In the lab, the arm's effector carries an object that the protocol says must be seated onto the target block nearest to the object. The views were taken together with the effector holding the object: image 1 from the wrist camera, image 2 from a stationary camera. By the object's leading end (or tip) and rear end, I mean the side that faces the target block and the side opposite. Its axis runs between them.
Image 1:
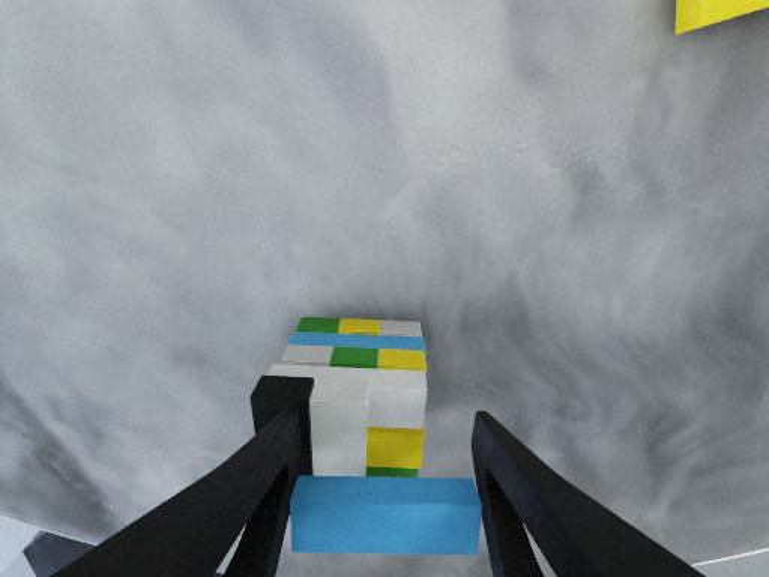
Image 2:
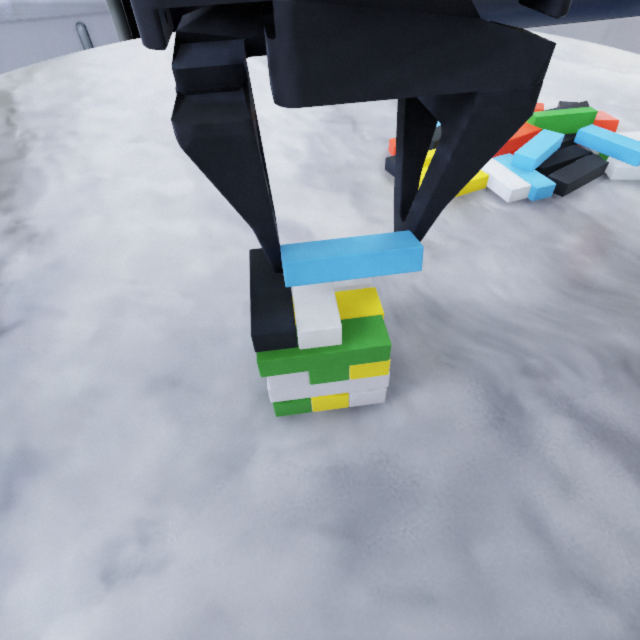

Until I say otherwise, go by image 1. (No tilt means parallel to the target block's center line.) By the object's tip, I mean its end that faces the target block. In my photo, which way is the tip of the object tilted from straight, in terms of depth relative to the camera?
Away from the camera

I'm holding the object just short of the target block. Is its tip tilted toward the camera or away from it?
Away from the camera.

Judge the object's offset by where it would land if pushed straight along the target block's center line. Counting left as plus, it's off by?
3 mm
